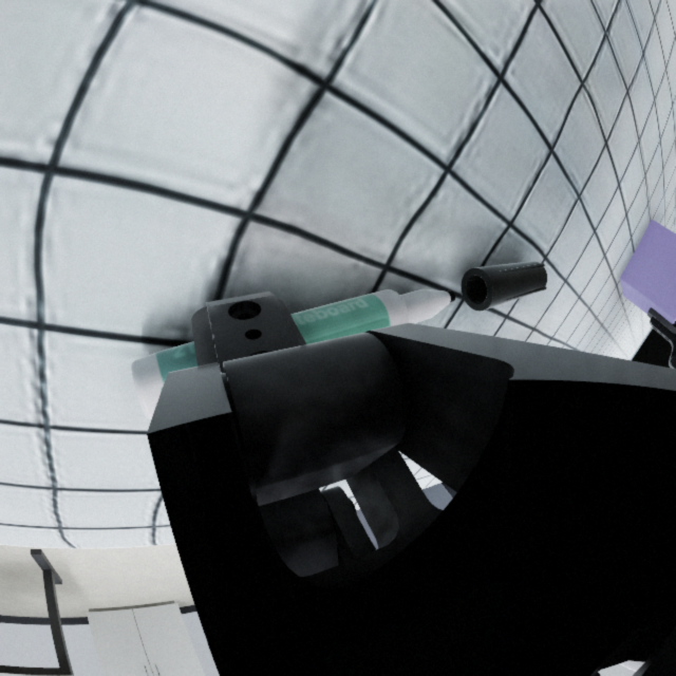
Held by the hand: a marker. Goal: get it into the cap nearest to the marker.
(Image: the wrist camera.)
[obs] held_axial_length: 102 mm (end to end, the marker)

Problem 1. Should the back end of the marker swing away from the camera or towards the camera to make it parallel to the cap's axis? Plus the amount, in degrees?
Away, 3°
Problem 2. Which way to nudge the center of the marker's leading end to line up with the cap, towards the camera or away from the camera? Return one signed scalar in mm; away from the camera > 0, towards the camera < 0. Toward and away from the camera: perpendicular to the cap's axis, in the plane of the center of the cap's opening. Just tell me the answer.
-4.0
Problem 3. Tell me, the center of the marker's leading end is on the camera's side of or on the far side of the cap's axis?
Far side
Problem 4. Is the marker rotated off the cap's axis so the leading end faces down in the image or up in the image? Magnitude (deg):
Up, 2°
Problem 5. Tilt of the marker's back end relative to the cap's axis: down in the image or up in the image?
Down
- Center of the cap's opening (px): (476, 289)
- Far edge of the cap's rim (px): (466, 292)
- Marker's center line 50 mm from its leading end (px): (328, 333)
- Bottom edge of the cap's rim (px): (479, 303)
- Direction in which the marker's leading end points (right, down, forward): [0.85, -0.27, 0.45]
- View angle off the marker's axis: 44°
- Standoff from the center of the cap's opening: 9.1 mm
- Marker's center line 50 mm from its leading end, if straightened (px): (323, 326)
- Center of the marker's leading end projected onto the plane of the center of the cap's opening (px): (468, 292)
